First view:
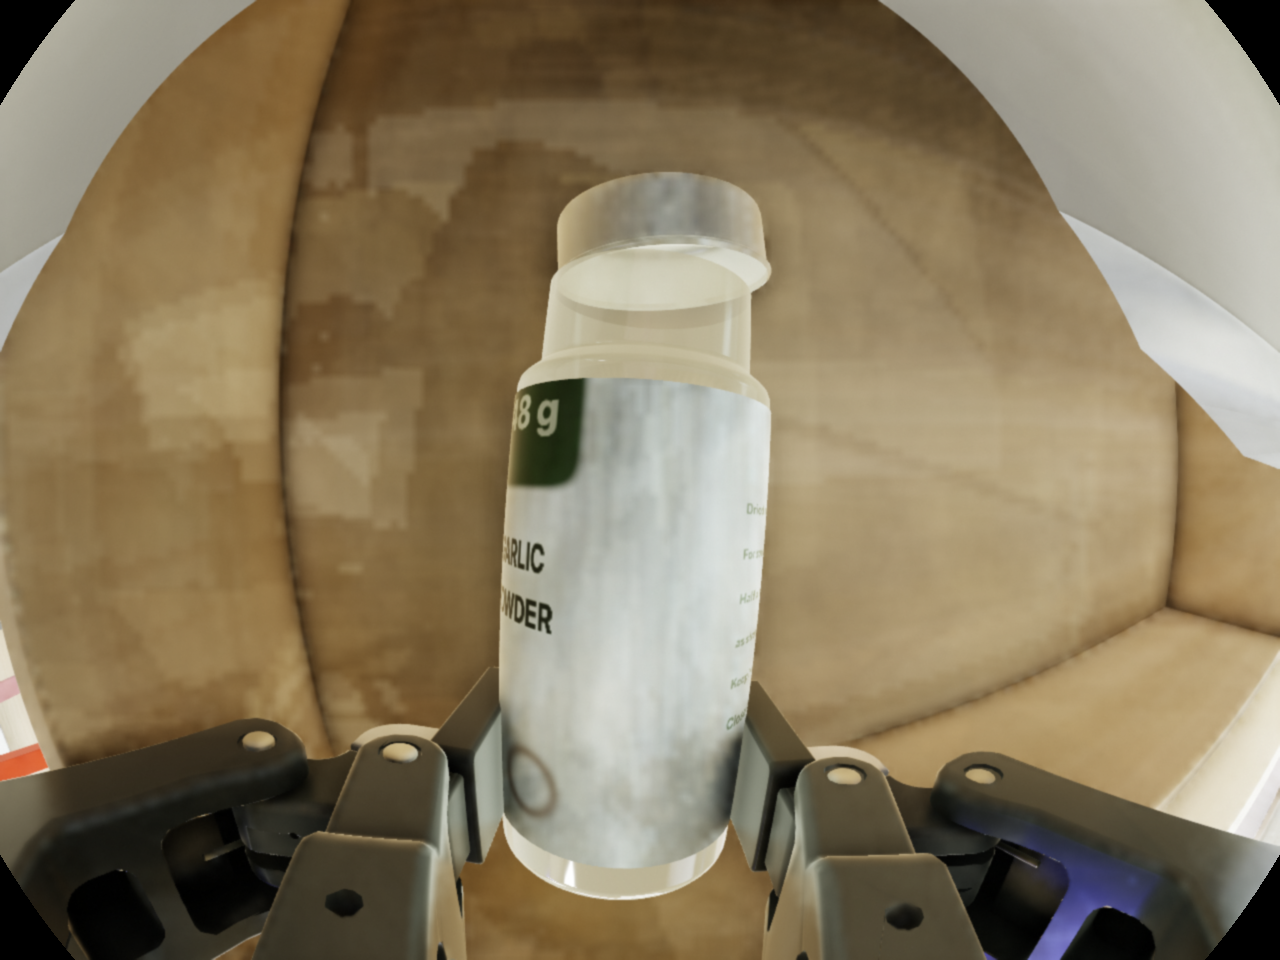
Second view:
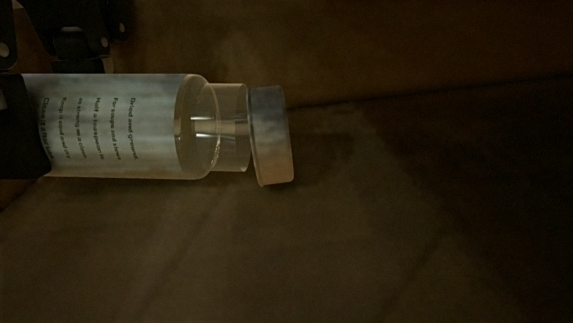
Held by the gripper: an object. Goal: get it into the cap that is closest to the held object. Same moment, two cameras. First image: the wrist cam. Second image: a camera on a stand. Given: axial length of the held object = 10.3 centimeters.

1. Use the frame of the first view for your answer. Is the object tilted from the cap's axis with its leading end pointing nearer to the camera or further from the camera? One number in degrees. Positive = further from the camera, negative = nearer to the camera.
7
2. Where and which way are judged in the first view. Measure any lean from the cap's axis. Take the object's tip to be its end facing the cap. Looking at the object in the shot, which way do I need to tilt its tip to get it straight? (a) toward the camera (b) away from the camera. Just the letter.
a
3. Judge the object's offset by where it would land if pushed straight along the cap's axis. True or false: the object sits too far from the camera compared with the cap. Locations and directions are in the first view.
False
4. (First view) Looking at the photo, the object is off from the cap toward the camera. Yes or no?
Yes
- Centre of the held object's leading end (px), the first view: (650, 295)
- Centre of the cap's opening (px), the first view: (663, 282)
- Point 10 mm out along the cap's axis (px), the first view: (666, 332)
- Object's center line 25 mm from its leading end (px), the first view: (641, 432)
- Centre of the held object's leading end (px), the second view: (244, 128)
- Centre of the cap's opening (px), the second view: (255, 137)
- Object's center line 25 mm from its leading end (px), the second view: (185, 127)
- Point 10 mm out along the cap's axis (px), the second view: (230, 140)
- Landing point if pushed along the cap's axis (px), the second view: (254, 127)
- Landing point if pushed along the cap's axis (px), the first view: (649, 276)
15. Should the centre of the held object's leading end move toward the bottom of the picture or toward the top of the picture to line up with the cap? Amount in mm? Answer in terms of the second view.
4 mm down
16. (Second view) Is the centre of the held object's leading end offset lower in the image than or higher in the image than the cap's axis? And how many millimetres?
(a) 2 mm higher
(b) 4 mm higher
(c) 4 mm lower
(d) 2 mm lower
b
